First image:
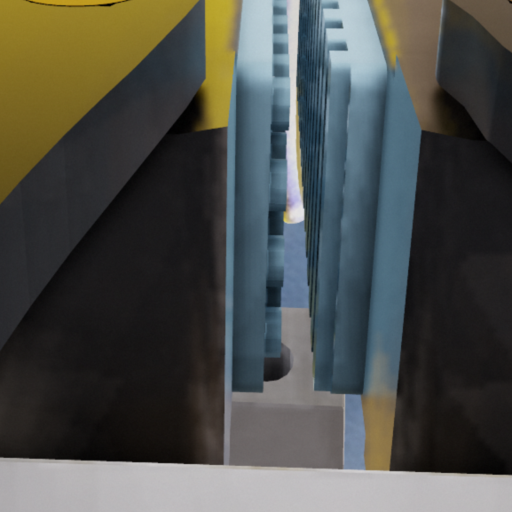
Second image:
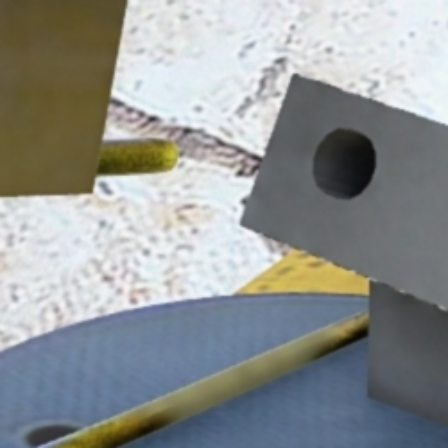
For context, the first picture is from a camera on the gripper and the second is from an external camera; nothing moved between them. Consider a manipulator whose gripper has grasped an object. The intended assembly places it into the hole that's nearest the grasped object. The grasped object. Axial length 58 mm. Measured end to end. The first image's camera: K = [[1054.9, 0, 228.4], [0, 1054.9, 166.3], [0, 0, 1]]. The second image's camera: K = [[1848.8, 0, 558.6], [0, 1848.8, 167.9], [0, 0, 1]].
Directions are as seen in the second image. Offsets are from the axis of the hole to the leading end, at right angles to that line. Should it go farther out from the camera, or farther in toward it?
Farther in toward the camera, 4.4 mm.
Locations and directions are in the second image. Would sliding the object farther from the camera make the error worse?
Yes
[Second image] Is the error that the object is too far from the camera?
Yes
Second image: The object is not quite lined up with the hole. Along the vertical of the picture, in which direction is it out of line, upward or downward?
Downward
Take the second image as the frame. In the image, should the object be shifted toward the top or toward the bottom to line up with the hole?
Toward the top
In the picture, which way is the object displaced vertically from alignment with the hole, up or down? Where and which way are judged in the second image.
Down
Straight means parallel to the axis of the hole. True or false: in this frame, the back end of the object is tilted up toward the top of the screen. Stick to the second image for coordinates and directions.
False
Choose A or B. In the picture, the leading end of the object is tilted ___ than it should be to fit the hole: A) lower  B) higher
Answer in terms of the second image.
B
